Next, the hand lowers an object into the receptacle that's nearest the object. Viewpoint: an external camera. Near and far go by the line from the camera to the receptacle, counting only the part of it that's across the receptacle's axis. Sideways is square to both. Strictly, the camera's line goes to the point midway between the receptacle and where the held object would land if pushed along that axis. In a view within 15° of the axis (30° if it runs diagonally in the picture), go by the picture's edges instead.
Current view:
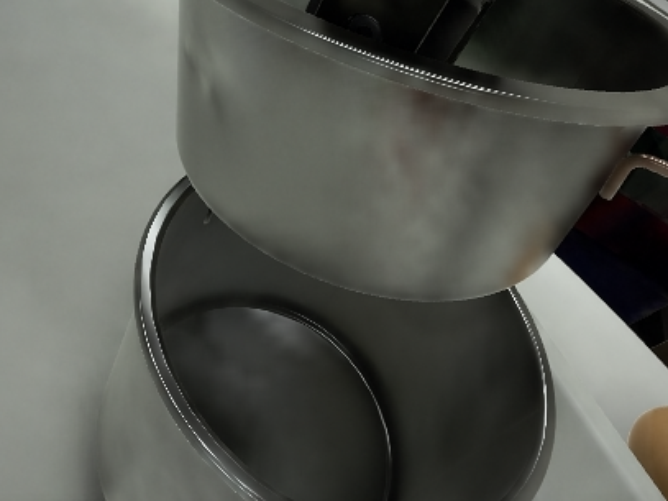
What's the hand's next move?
Swing the object's back end 13° right, pivoting on its leading end. Shift the object 17.1 mm right and 18.9 mm toward the camera. Then slide it straight in.
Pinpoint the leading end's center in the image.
[368, 165]
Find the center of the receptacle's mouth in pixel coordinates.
[366, 299]
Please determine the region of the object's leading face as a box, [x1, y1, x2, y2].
[181, 77, 544, 306]
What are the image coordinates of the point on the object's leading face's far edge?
[422, 104]
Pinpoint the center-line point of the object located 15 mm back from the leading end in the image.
[387, 108]
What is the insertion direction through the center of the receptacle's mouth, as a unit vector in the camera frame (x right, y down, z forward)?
[-0.42, 0.67, 0.61]
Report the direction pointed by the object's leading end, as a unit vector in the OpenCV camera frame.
[-0.23, 0.78, 0.57]
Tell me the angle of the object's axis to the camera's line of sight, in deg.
58
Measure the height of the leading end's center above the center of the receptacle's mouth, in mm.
15.8
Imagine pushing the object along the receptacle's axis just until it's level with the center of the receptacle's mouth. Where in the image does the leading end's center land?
[339, 210]
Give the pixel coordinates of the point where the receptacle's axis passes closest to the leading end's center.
[403, 255]
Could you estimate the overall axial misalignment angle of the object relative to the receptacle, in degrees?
13
